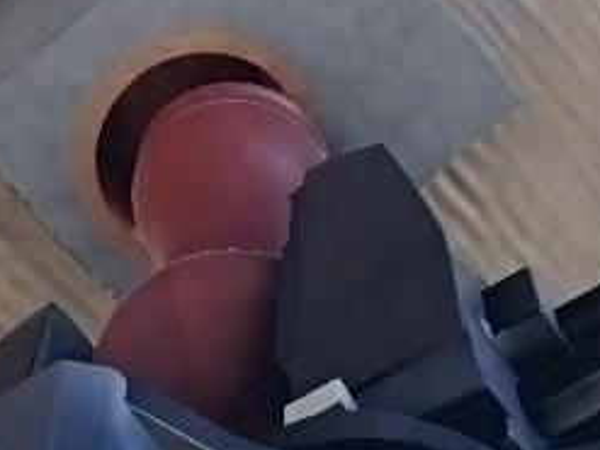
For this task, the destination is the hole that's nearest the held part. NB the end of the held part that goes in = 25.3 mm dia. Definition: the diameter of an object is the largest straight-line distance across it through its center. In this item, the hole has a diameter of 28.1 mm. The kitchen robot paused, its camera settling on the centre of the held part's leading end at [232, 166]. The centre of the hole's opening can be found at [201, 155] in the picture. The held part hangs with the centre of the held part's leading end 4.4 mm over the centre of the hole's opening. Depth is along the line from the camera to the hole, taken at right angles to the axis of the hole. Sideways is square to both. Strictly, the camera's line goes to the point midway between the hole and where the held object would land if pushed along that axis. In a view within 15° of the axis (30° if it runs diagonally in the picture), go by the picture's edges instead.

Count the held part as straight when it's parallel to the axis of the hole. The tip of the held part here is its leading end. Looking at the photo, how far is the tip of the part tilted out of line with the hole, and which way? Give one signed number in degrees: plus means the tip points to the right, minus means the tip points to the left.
14°
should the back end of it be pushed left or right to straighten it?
right
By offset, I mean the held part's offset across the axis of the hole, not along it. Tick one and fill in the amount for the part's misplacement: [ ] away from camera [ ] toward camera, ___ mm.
Away from camera, 1.7 mm
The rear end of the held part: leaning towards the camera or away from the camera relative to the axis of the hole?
Away
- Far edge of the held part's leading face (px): [276, 240]
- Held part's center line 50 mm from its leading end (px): [236, 405]
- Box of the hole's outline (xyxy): [95, 52, 304, 256]
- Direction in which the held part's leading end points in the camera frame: [0.03, -0.33, 0.94]
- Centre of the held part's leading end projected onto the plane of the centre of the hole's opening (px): [225, 154]
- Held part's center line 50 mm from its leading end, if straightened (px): [332, 331]
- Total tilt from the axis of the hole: 14°
